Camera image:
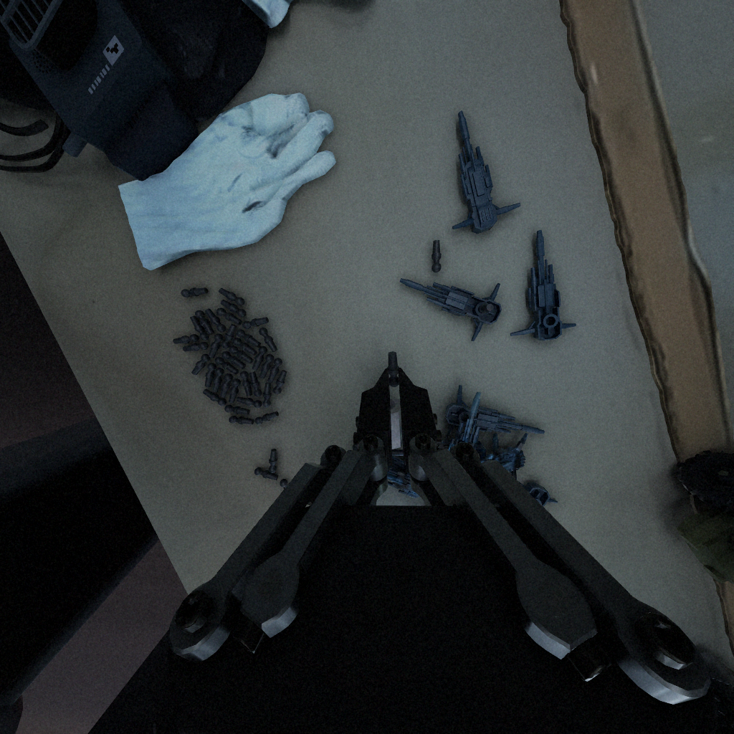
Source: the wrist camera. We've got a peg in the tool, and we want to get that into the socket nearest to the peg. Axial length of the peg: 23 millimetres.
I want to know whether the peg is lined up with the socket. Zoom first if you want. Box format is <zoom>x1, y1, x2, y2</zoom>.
<zoom>340, 330, 440, 430</zoom>
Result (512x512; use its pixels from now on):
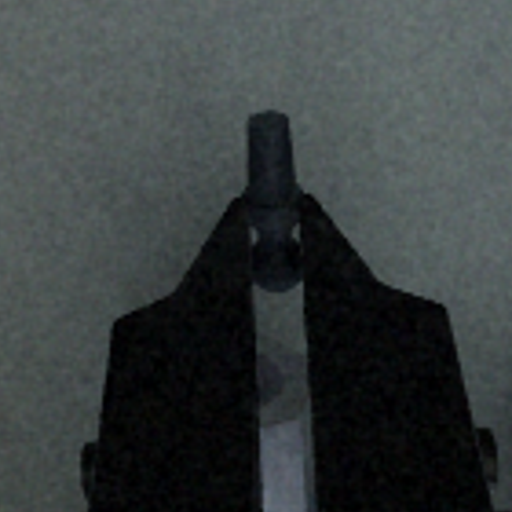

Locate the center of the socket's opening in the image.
(235, 381)

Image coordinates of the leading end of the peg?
(278, 288)

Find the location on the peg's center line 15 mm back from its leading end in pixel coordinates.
(271, 181)

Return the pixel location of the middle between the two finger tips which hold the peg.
(273, 203)

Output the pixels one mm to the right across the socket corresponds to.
7.6

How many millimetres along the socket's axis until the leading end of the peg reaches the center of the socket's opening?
16.8 mm

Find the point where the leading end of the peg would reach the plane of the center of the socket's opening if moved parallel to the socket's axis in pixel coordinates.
(285, 395)

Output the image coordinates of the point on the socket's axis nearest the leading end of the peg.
(225, 276)

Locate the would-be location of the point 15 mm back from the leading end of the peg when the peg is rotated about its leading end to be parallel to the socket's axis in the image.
(271, 182)

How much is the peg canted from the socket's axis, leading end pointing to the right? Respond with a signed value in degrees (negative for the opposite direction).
0

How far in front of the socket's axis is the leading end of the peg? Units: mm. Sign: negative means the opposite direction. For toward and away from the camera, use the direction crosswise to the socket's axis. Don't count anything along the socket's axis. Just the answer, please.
3.4

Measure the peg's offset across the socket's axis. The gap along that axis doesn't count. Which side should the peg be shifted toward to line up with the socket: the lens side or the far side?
the far side
